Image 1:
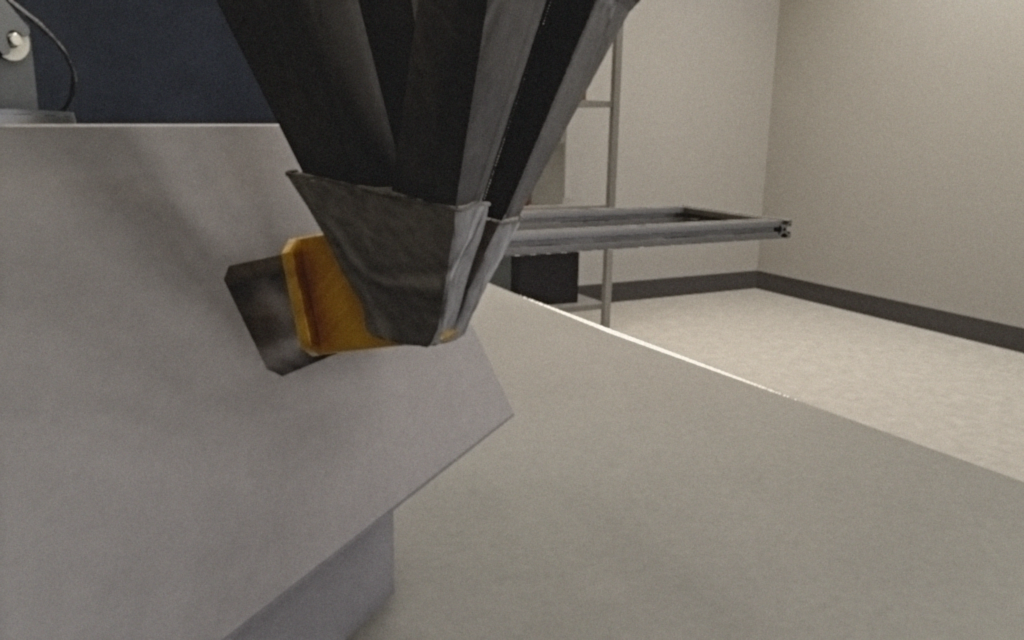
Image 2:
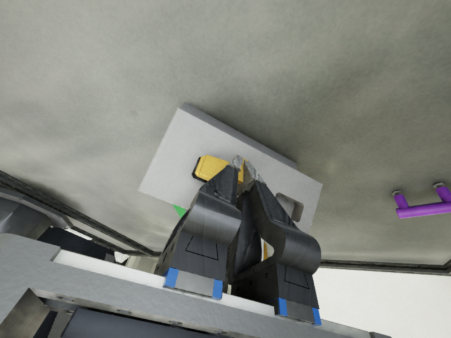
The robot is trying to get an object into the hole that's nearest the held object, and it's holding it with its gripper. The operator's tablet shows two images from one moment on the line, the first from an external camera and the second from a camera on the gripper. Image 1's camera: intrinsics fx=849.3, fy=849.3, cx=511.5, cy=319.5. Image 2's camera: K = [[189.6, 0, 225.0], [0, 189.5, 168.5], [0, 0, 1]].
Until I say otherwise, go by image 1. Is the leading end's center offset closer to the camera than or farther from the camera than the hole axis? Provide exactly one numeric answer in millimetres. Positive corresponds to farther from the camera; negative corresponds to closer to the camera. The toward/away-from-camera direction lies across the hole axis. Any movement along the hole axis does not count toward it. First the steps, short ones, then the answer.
Image 1: leading end at (348, 284), hole at (313, 303)
Image 2: leading end at (217, 173), hole at (214, 174)
Let g be the gap along the axis, d the offset away from image 1's camera, and s the offset downward in image 1
s ≈ 0.1 mm
In image 1 it looks 6.4 mm out along the axis: 0.79 g + 0.61 d = 6.4
In image 2 it looks 2.3 mm out along the axis: 0.28 g - 0.87 d + 0.4 s = 2.3
Solving: g = 8.1 mm, d = 0.0 mm
Answer: 0.0
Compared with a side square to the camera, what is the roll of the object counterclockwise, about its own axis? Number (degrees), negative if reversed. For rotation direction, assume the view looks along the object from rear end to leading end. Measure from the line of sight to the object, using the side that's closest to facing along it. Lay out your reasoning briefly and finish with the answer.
Across its leading end, its midline runs from (338, 231) to (359, 337)
Square to the camera, that would run from (340, 231) to (357, 338)
So it's rolled about 4° counterclockwise
Answer: 4
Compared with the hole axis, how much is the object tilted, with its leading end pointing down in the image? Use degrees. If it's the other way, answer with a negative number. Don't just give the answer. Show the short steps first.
Leading end at (348, 284)
10 mm back along its center line: (402, 277)
If it were straight, that would be at (394, 259)
The difference has a component of 18.8 px down in the image
At about 6.37 px/mm, that's 18.8 / 6.37 = 3.0 mm
Its rear end leans asin(3.0 / 10) = 17° that way, so its leading end points up in the image
Answer: -17
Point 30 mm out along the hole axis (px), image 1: (453, 226)
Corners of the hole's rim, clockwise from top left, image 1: (218, 268), (346, 240), (389, 331), (272, 380)
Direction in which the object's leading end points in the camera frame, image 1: [-0.92, 0.11, 0.38]
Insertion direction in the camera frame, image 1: [-0.81, 0.38, 0.44]
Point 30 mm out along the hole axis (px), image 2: (227, 172)
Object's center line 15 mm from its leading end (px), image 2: (224, 166)
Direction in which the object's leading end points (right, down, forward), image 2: [-0.39, 0.35, 0.85]
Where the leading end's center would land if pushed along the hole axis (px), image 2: (214, 174)
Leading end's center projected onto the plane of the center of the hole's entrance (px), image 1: (313, 303)
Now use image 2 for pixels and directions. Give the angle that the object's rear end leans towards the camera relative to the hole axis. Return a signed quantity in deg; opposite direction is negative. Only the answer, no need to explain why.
-7
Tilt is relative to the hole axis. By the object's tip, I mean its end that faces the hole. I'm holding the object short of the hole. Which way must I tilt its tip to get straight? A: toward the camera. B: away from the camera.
B
